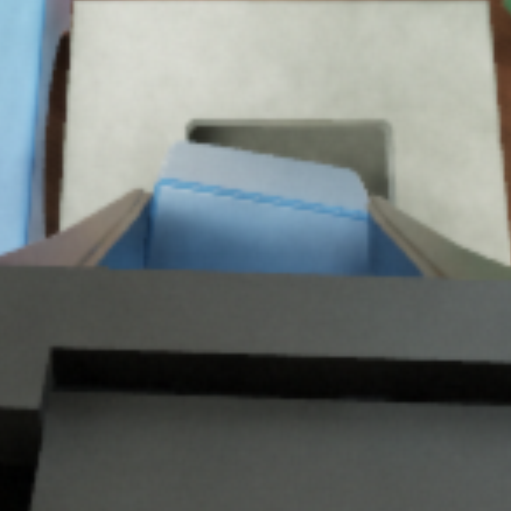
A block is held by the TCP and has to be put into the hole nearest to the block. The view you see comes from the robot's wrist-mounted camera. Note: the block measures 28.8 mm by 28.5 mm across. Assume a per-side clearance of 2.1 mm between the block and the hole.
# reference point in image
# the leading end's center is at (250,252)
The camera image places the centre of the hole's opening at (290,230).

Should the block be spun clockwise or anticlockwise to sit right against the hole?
anticlockwise
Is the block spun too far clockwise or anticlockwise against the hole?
clockwise
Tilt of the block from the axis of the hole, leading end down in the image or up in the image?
Up
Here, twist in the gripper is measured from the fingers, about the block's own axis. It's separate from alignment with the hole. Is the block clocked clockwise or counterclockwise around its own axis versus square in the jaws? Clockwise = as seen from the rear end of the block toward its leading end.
Clockwise
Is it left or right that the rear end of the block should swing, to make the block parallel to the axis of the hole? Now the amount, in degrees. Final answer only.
0°
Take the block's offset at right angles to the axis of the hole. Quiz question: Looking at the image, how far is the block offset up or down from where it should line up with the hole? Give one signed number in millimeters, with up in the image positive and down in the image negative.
-3 mm
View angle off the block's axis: 14°
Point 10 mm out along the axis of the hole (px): (293,228)
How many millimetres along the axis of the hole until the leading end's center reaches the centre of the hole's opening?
Unclear when looking along the axis: probably 0 to 16 mm. A look from the side would settle it.
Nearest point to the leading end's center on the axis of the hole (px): (292,229)
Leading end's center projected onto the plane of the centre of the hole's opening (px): (250,252)
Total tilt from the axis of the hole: 15°
